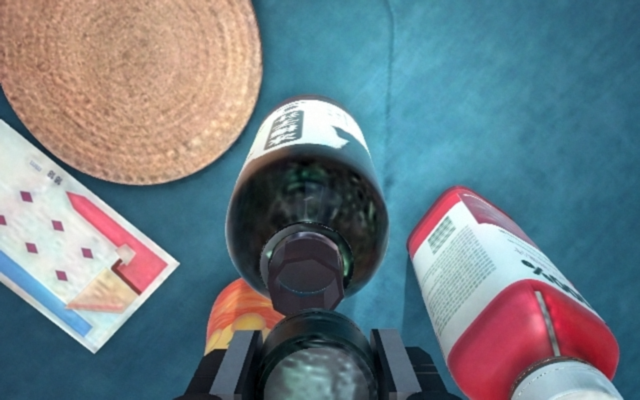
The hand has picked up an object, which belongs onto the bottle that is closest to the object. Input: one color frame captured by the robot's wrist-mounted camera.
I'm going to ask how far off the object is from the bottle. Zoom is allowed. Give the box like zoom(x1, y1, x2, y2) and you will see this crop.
zoom(180, 140, 440, 400)
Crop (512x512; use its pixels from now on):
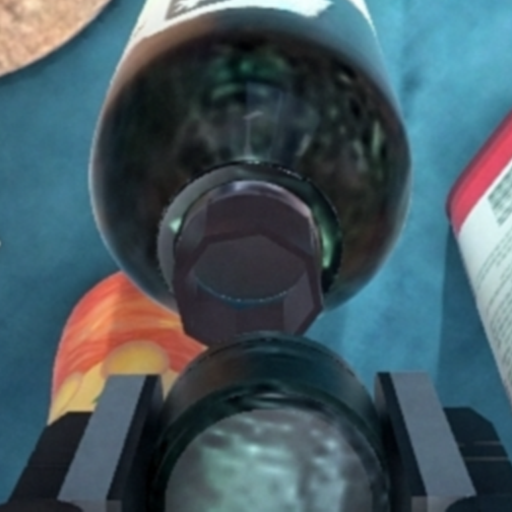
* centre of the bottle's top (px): (247,295)
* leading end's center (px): (268,435)
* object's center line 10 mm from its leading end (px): (268,471)
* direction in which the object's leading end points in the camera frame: [-0.01, -0.16, 0.99]
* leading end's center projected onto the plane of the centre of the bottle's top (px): (267,320)
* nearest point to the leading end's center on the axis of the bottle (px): (244,407)
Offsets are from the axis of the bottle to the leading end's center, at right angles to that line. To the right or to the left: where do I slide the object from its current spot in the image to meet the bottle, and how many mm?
To the left, 3 mm
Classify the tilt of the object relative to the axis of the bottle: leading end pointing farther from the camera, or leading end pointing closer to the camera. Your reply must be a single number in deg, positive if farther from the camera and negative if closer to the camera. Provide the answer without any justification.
9.2
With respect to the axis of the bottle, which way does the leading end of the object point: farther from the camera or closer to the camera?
farther
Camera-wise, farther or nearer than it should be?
Farther
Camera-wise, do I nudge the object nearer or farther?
nearer
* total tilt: 9.2°
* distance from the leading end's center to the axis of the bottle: 5 mm
